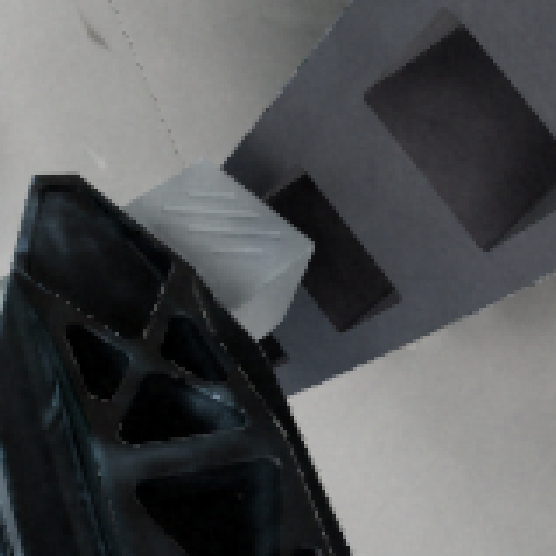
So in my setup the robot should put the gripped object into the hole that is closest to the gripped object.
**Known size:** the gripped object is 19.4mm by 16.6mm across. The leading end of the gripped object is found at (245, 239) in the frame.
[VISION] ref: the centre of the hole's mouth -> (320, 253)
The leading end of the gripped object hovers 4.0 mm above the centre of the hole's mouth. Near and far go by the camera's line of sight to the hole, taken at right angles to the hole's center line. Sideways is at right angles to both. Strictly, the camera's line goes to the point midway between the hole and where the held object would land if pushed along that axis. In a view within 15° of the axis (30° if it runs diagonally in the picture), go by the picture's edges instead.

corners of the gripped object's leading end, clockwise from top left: (205, 153), (319, 242), (284, 321), (182, 236)
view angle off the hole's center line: 60 degrees
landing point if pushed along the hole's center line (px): (267, 224)
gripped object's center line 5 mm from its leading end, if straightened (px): (217, 259)
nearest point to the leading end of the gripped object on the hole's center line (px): (298, 270)
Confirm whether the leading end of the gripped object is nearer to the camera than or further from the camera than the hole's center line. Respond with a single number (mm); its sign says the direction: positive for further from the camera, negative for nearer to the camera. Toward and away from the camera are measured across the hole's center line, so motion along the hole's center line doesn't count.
+7
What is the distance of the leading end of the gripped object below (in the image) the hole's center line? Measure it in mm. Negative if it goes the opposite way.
-7
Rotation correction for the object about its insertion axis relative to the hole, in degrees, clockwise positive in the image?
+20
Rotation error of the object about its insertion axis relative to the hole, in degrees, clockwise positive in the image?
-20
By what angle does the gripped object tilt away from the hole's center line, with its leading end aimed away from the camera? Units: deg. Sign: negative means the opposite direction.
+11
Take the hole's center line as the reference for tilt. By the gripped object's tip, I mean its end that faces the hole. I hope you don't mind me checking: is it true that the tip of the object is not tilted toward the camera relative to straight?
Yes
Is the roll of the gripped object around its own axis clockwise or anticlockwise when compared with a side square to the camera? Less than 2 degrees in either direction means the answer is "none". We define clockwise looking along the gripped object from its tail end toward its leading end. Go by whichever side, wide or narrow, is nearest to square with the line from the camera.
anticlockwise
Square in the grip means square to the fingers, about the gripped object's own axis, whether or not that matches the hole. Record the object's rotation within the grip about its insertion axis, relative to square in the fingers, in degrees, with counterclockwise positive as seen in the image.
+6°
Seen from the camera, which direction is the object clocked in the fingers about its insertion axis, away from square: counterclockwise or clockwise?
counterclockwise
